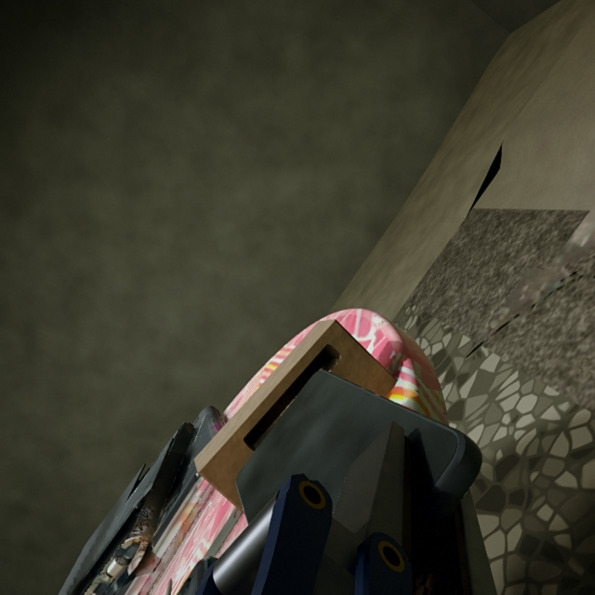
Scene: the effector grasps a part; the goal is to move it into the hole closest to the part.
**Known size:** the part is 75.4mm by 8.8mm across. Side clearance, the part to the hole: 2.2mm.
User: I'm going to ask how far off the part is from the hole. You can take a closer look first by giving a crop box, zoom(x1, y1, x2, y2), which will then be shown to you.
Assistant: zoom(80, 285, 390, 595)
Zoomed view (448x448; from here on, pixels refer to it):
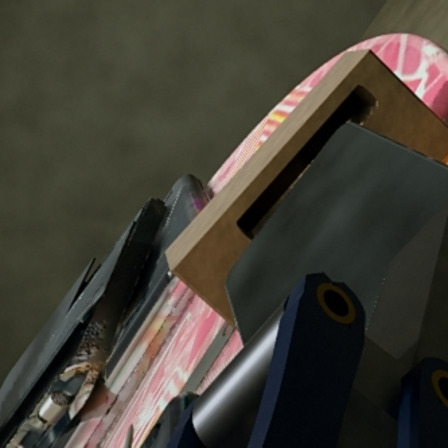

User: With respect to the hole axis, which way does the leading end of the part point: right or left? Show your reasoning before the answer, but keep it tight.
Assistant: Leading end at (292, 203)
50 mm back along its center line: (321, 238)
If it were straight, that would be at (328, 227)
The difference has a component of 6.3 px left
At about 3.12 px/mm, that's 6.3 / 3.12 = 2.0 mm
Its tail end leans asin(2.0 / 50) = 2° that way, so its leading end points right
Answer: Right

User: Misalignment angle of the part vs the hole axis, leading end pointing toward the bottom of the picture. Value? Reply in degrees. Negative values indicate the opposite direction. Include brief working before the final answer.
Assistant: Leading end at (292, 203)
50 mm back along its center line: (321, 238)
If it were straight, that would be at (328, 227)
The difference has a component of 10.4 px toward the bottom of the picture
At about 3.29 px/mm, that's 10.4 / 3.29 = 3.2 mm
Its tail end leans asin(3.2 / 50) = 4° that way, so its leading end points toward the top of the picture
Answer: -4

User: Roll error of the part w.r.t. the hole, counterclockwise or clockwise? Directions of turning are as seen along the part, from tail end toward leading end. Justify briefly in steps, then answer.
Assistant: Across its leading end, its midline runs from (236, 277) to (347, 131)
Matched to the hole, that would run from (230, 272) to (352, 137)
So it's rolled about 5° counterclockwise
Answer: Counterclockwise

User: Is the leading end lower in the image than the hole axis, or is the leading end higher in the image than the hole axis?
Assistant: Lower

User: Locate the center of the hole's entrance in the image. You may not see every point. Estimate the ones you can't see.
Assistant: (309, 162)

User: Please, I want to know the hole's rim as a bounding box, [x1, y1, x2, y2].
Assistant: [233, 82, 381, 245]

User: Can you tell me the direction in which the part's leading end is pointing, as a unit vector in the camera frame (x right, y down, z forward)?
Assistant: [-0.21, 0.02, 0.98]

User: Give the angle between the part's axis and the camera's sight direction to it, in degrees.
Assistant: 16

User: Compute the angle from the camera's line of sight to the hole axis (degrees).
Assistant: 15

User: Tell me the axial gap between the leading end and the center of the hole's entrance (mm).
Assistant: 34.9

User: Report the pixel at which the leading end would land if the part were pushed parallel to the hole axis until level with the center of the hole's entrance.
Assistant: (274, 190)
